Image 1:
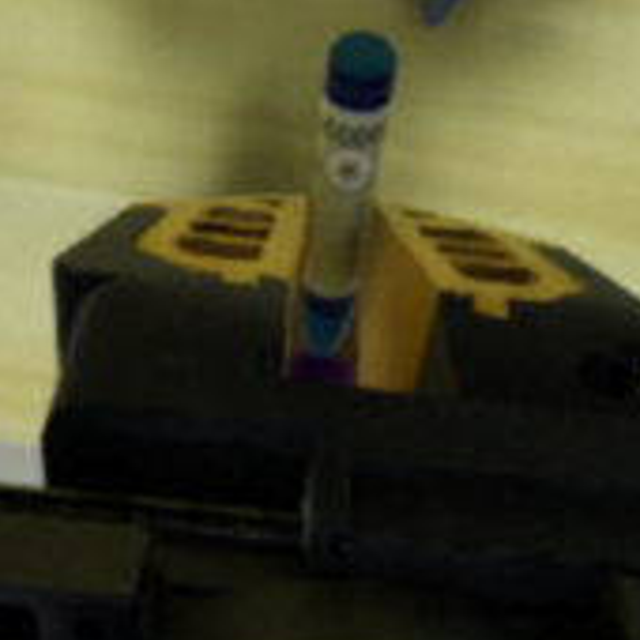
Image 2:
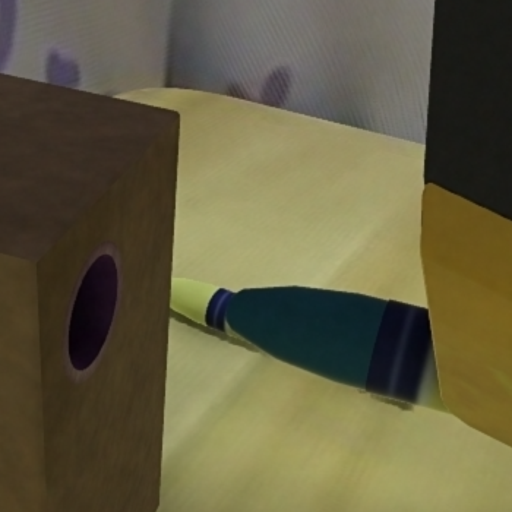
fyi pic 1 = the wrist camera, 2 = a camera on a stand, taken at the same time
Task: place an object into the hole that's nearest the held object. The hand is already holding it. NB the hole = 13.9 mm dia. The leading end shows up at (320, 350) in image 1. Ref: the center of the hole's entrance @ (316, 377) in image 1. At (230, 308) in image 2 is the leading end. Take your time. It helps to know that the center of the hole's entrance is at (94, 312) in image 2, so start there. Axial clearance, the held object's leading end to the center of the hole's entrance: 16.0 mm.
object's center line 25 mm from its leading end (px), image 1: (332, 268)
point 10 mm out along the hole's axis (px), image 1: (319, 350)
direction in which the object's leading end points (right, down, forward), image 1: [-0.07, 0.69, 0.72]
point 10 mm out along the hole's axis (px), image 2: (175, 333)
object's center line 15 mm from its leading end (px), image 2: (361, 341)
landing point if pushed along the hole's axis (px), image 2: (96, 275)
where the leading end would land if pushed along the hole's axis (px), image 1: (315, 396)
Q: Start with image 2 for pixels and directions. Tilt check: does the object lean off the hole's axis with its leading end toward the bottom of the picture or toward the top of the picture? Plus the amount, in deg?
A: 0°
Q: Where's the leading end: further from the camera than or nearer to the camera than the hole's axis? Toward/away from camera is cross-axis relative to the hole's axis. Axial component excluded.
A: nearer
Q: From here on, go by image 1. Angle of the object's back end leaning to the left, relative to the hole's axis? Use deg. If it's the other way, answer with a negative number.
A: -1
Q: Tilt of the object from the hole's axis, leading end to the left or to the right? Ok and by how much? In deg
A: left, 1°
